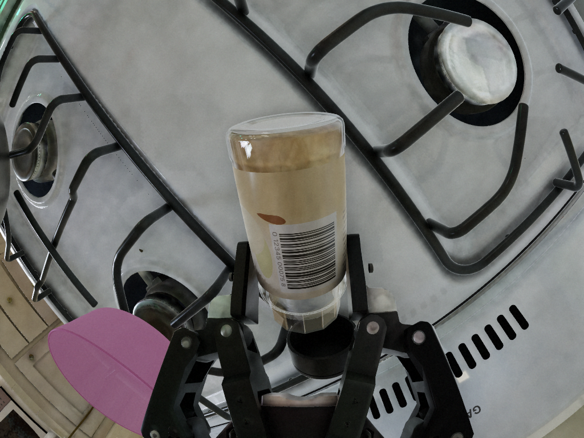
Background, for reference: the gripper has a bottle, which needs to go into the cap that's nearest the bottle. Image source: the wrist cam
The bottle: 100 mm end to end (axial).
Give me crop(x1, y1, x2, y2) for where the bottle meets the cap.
crop(140, 78, 500, 438)
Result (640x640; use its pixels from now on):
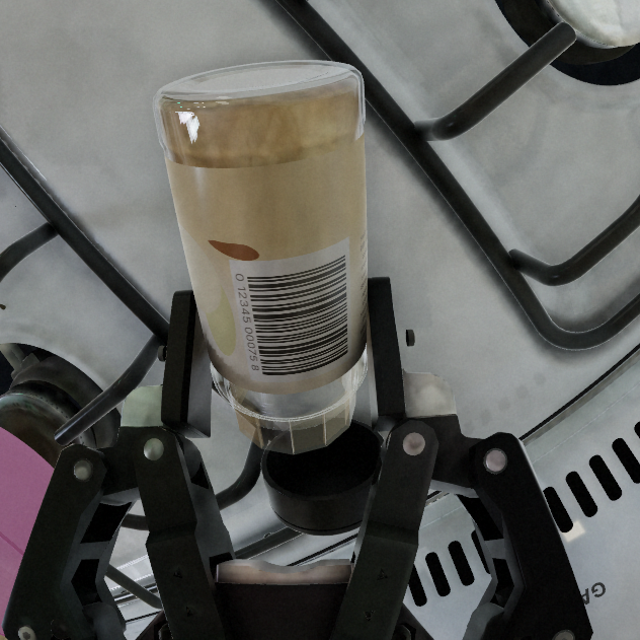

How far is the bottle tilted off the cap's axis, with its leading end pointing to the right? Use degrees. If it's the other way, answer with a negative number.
-3

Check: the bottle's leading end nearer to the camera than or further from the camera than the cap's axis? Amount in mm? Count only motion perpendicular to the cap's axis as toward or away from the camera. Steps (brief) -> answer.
Leading end at (294, 406), cap at (323, 454)
Gap along the axis ≈ 23.9 mm
Pushed straight in, it lands at (304, 461)
Its miss has a component of 3.1 px nearer to the camera
Scale that way ≈ 1.89 px/mm
Offset = 3.1 / 1.89 = 1.6 mm
=> Nearer, 1.6 mm

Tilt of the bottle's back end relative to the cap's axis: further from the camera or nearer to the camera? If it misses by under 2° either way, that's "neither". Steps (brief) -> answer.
If it were straight, the bottle would be seen about 55° from end-on
It's seen about 42° from end-on
Its back end leans 55 - 42 = 13° nearer to the camera, so its leading end points further from the camera
=> Nearer
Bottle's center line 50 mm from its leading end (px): (279, 272)
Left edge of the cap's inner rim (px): (266, 464)
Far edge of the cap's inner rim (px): (317, 420)
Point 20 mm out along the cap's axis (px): (316, 409)
